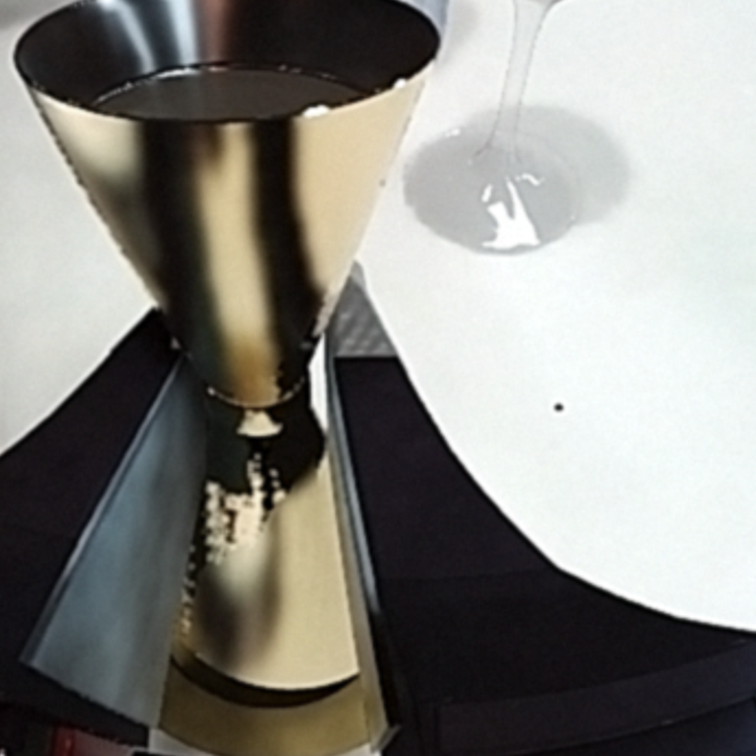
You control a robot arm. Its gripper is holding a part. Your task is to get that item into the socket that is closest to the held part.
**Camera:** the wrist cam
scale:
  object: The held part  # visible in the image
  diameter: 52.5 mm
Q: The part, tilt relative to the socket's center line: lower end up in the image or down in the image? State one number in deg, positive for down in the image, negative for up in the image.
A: 12

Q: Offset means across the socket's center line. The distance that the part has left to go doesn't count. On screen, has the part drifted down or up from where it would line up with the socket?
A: Up

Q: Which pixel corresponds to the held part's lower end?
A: (287, 581)

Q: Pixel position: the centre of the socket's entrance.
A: (266, 605)

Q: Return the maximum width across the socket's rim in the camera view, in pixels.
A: 237 px

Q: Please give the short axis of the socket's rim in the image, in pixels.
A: 199 px

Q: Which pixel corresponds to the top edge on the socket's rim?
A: (274, 508)

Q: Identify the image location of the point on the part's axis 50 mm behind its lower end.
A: (267, 463)

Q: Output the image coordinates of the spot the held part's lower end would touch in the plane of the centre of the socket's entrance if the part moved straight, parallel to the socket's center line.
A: (290, 593)
